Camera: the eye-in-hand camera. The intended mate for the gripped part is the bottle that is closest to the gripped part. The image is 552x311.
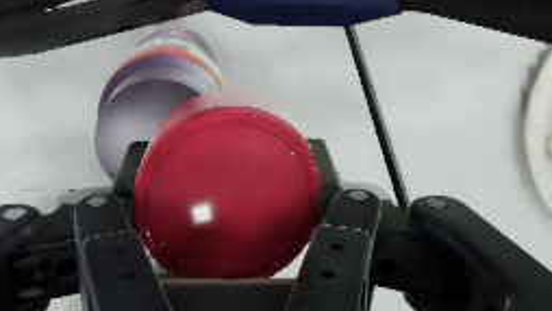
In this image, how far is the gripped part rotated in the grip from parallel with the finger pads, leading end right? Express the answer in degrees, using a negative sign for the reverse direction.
-0.7
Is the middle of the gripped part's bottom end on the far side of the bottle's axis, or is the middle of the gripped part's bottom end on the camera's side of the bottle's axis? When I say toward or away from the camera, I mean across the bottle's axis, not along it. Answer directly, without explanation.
far side
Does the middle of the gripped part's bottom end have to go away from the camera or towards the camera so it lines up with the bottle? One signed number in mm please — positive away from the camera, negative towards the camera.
-3.6
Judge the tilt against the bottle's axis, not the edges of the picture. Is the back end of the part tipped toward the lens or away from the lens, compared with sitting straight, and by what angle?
Toward the lens, 4.2°
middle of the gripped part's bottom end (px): x=227, y=170
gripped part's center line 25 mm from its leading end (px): x=228, y=200
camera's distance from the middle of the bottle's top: 19.4 cm
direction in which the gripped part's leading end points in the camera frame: [-0.03, -0.13, 0.99]
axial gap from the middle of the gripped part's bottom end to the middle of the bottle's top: 14.2 mm
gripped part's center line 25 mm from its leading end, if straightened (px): x=230, y=207
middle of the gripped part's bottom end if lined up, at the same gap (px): x=154, y=156
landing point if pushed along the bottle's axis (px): x=225, y=154
